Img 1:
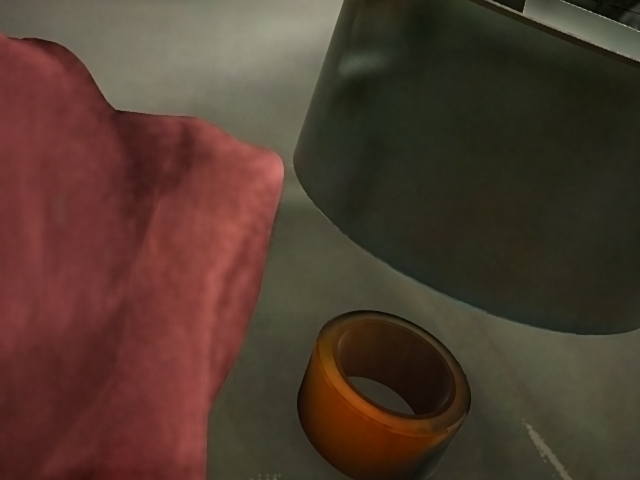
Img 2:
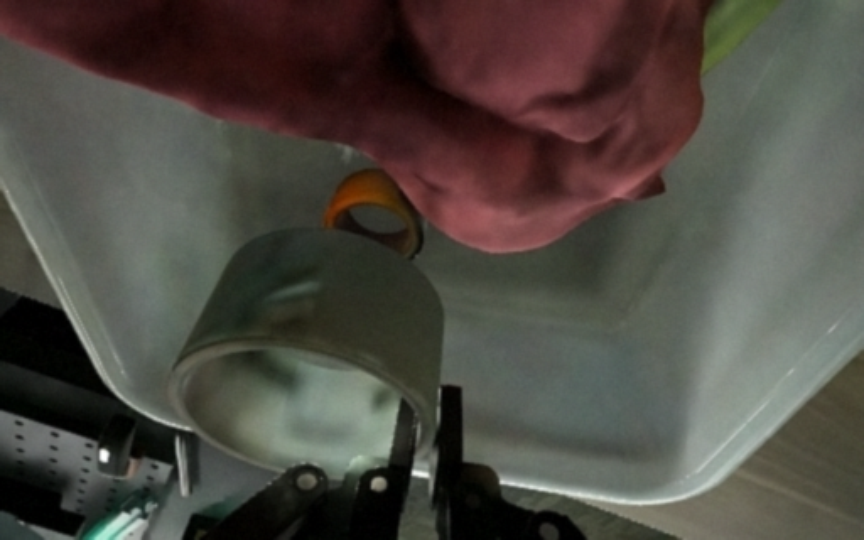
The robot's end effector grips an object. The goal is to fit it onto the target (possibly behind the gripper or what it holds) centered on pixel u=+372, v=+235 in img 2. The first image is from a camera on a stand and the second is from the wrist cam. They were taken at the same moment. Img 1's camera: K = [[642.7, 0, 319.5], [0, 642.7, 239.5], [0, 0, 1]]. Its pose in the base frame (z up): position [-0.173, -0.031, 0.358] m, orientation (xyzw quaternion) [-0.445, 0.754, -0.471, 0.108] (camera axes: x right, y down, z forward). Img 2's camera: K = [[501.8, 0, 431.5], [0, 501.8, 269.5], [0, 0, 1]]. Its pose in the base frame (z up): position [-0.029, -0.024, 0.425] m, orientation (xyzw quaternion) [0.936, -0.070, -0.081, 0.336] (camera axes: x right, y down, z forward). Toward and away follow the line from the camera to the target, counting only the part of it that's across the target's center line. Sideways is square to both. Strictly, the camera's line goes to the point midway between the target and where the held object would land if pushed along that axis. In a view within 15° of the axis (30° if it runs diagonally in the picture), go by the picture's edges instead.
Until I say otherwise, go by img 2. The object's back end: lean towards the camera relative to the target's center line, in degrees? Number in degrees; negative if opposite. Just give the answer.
-4

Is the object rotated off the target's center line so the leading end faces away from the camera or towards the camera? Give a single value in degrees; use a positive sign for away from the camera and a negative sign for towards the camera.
-4

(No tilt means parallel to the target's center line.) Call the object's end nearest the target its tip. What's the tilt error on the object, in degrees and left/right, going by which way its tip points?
3° left

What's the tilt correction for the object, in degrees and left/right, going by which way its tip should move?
3° right

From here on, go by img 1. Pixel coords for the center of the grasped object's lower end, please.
(473,213)

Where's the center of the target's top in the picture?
(395,365)

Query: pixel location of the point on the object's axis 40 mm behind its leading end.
(558,43)

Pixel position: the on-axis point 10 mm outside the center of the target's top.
(407,339)

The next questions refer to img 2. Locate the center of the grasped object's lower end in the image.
(334,313)

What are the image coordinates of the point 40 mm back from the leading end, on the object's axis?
(308,407)

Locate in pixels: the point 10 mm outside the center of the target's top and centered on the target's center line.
(368,248)

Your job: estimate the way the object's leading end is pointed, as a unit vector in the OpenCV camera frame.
[0.08, -0.70, 0.71]

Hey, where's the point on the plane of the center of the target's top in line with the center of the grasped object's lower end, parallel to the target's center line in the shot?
(363,231)

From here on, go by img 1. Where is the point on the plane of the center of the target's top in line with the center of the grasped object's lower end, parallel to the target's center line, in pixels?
(397,377)
